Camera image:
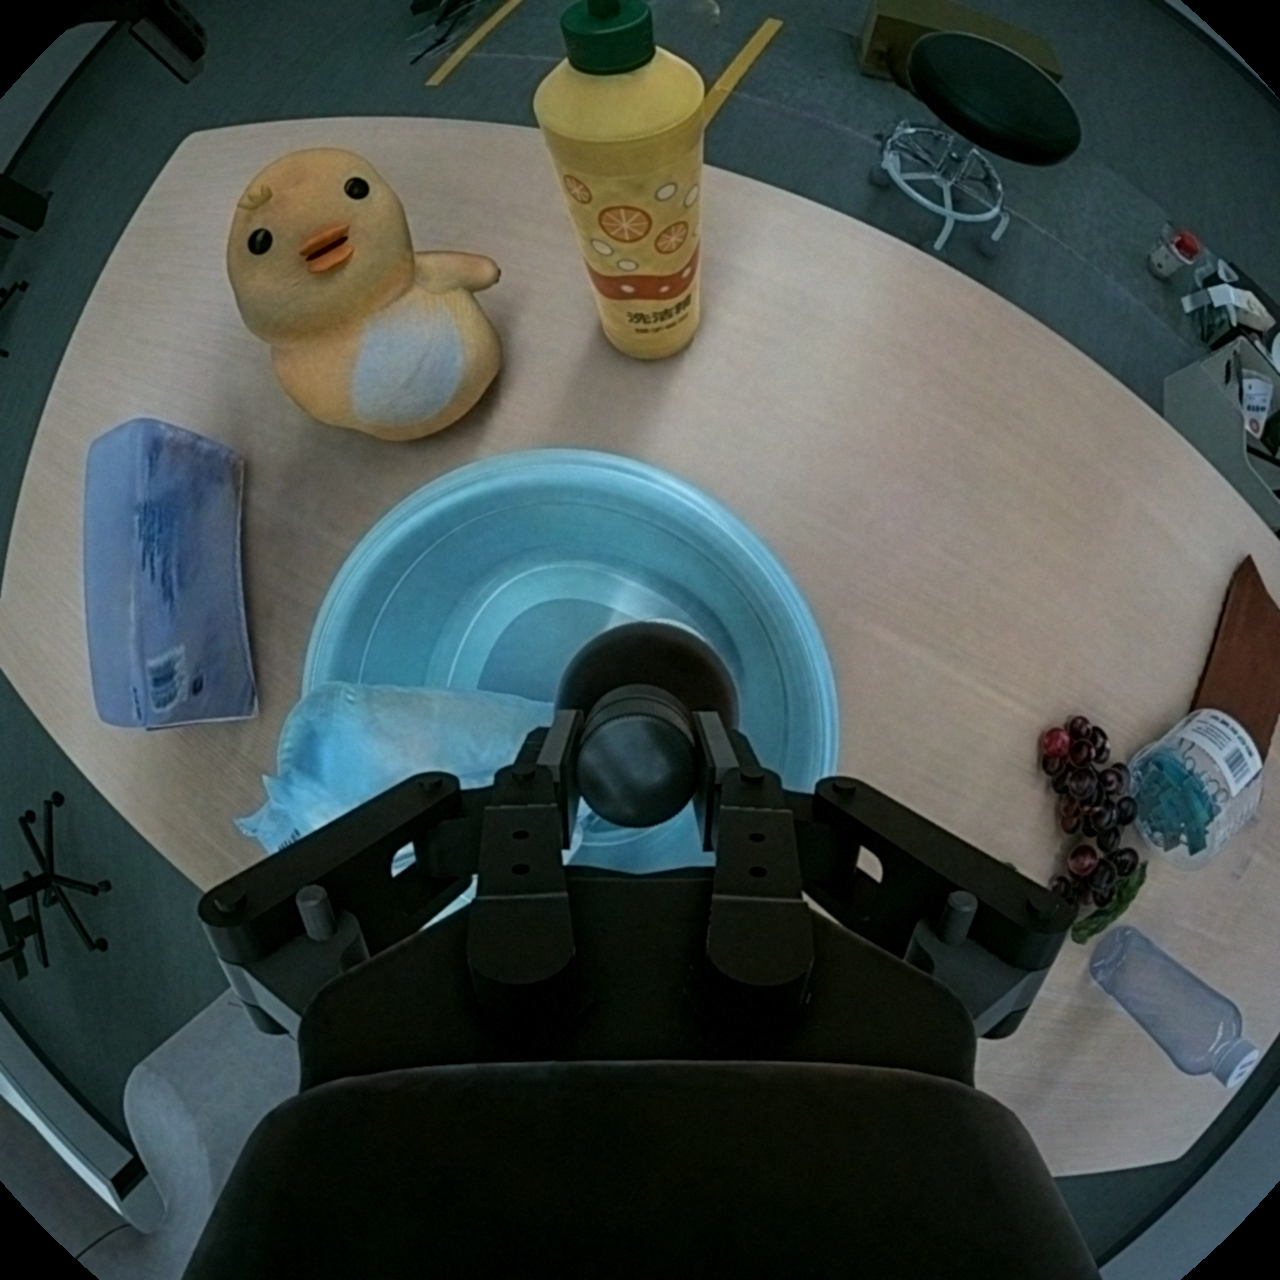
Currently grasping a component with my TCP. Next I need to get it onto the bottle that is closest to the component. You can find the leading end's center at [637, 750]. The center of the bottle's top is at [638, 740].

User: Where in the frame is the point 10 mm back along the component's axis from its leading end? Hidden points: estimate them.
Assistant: [637, 763]

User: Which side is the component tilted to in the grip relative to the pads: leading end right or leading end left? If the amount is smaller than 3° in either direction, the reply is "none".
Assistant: none

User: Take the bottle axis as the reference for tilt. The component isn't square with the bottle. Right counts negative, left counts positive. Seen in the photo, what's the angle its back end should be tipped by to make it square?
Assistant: 5°

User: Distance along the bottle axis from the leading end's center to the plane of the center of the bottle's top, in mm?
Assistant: Unclear from nearly end-on: probably 0 to 14 mm. A side view would settle it.

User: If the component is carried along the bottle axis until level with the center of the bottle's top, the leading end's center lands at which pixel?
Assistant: [640, 741]

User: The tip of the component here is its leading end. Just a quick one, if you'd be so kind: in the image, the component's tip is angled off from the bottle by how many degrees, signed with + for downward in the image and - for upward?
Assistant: -5°

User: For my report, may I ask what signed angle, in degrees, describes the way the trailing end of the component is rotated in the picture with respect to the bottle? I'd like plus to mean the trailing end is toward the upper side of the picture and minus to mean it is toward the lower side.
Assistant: -5°

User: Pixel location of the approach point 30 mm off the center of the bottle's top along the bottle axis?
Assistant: [628, 770]

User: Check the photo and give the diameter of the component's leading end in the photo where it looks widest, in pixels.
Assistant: 116 px

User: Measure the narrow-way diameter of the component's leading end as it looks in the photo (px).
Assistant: 108 px

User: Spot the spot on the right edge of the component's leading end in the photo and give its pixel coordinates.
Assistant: [695, 749]
